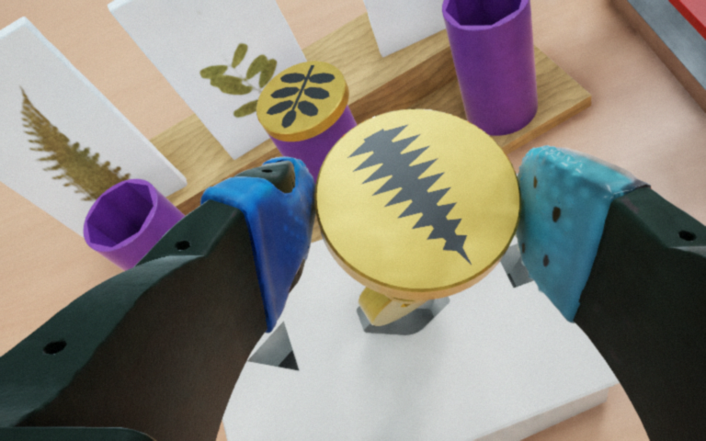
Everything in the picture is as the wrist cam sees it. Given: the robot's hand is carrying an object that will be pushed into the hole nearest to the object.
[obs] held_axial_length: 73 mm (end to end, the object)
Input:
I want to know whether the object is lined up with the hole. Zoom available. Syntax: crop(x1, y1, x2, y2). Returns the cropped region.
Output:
crop(270, 130, 530, 390)
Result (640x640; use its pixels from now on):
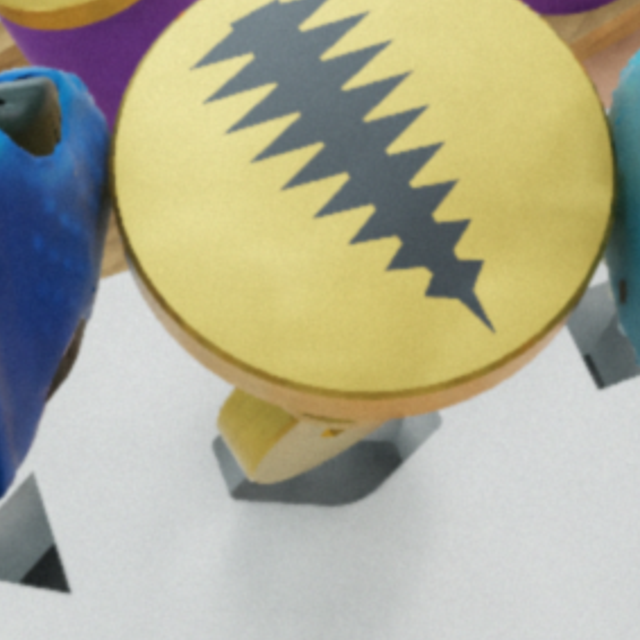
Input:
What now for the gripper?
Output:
It's lined up and straight, so push it straight in.
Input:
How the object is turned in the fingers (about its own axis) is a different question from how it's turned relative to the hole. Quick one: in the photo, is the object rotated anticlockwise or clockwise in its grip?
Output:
It's rotated anticlockwise in its grip.
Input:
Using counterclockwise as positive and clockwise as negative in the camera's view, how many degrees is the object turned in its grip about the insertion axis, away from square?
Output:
+31°
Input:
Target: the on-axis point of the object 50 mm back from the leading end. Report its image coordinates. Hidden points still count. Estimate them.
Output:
(347, 268)
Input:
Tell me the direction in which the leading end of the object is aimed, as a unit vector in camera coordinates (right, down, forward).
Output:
[0.05, 0.42, 0.91]
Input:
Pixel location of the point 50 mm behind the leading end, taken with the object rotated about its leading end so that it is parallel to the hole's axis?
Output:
(356, 267)
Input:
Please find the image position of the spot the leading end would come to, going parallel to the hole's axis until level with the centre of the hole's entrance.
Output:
(327, 433)
